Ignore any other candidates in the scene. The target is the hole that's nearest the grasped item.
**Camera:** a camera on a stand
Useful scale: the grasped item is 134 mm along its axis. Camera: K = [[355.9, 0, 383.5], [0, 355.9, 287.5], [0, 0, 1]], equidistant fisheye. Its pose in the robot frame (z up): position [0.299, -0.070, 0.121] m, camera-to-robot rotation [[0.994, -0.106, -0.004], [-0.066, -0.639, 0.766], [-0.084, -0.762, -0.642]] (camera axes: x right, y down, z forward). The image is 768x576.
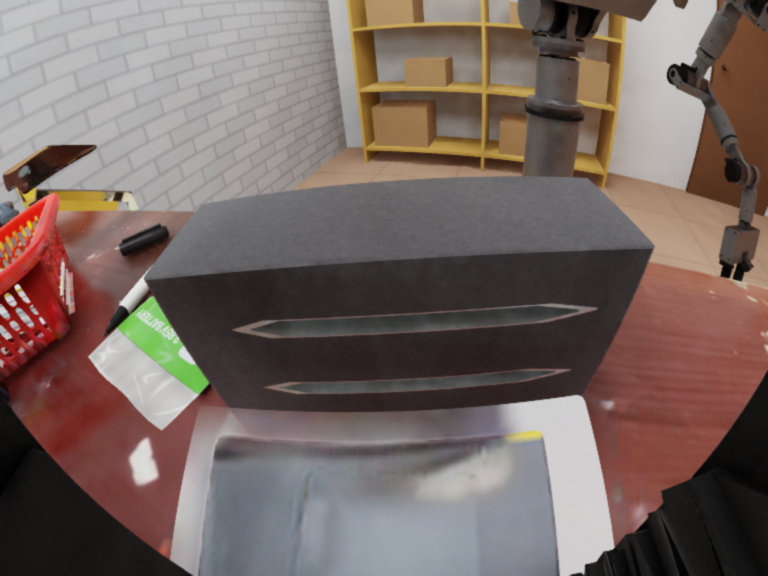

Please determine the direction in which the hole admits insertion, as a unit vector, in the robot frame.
[0.07, 1.00, 0.00]
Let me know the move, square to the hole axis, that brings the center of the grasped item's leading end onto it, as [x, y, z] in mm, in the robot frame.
[8.3, -0.6, -0.3]
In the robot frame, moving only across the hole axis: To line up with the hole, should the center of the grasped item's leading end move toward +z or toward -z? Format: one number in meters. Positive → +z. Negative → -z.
0.000
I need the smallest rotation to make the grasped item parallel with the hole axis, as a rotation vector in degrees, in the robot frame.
[-11, 1, 0]
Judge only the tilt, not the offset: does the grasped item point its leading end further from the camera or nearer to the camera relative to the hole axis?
nearer
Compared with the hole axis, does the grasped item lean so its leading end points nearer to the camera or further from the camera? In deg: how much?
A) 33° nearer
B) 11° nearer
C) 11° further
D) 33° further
B
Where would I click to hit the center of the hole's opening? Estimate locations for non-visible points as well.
(417, 322)
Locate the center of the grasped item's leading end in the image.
(381, 408)
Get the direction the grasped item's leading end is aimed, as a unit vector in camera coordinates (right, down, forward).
[-0.01, -0.78, 0.63]
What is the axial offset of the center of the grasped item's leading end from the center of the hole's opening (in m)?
0.023
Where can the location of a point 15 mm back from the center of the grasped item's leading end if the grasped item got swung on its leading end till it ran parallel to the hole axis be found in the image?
(380, 481)
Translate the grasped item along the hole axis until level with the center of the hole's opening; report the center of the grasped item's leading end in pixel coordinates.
(382, 324)
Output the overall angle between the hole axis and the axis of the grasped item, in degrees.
11
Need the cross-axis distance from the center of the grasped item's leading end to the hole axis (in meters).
0.008
